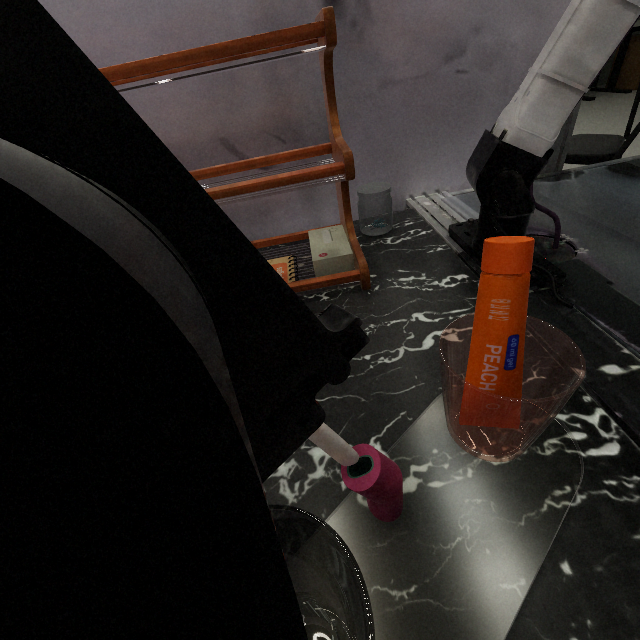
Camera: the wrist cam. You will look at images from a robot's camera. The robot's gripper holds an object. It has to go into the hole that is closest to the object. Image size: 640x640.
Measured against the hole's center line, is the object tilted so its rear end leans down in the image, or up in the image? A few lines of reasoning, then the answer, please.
Leading end at [353, 462]
30 mm back along its center line: [326, 439]
If it were straight, that would be at [326, 446]
The difference has a component of 5.7 px up in the image
At about 1.8 px/mm, that's 5.7 / 1.8 = 3.2 mm
Its rear end leans asin(3.2 / 30) = 6° that way, so its leading end points down in the image
Final answer: Up
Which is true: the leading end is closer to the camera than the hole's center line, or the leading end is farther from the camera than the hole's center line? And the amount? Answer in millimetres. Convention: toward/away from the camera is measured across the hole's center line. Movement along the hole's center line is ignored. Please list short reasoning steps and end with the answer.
Leading end at [353, 462], hole at [360, 466]
Gap along the axis ≈ 2.3 mm
Pushed straight in, it lands at [355, 463]
Its miss has a component of 5.4 px farther from the camera
Scale that way ≈ 1.37 px/mm
Offset = 5.4 / 1.37 = 3.9 mm
Final answer: 3.9 mm farther
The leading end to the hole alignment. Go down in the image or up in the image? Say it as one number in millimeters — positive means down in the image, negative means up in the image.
0.1
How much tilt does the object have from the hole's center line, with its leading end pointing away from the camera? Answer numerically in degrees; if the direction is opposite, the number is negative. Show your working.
If it were straight, the object would be seen about 35° from end-on
It's seen about 41° from end-on
Its rear end leans 41 - 35 = 6° farther from the camera, so its leading end points closer to the camera
Final answer: -6
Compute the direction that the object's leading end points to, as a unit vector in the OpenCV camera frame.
[0.58, 0.66, 0.47]
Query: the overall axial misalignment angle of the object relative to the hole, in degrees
8
